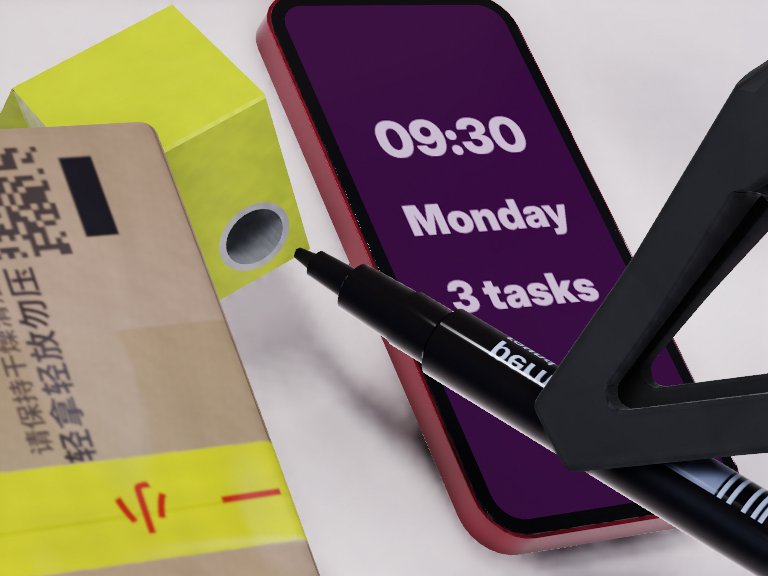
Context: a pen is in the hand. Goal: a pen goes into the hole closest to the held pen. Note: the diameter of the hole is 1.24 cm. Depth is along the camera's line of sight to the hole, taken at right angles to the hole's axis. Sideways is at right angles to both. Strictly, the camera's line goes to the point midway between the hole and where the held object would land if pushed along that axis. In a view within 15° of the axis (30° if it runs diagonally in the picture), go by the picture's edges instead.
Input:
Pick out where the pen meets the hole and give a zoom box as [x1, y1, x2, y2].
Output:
[210, 70, 520, 380]
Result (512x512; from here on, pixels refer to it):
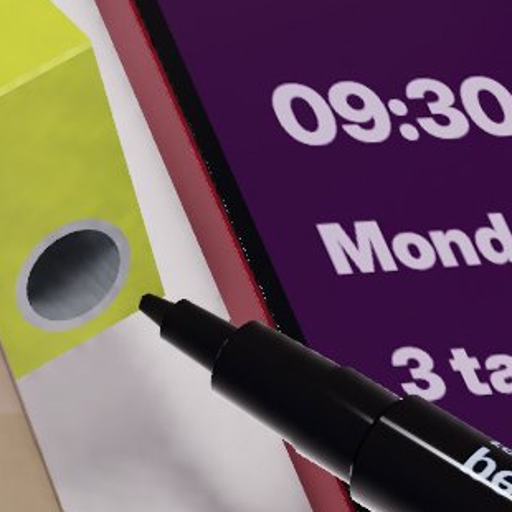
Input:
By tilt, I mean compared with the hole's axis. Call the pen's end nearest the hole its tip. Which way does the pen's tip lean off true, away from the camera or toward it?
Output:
Toward
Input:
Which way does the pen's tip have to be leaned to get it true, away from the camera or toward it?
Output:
Away
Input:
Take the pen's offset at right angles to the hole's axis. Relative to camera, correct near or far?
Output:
Near
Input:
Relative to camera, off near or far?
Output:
Far
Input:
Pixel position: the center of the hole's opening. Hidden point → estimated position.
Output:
x=73, y=275
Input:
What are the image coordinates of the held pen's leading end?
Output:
x=138, y=297
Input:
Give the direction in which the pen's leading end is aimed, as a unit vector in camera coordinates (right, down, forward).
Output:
[-0.79, -0.47, 0.40]
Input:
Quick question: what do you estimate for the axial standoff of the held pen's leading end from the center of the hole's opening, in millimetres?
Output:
2
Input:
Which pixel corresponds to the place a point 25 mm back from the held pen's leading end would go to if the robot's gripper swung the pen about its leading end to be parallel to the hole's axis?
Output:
x=246, y=410
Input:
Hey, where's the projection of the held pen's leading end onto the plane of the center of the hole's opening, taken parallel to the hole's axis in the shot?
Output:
x=130, y=289
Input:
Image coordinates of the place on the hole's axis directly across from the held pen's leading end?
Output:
x=81, y=284
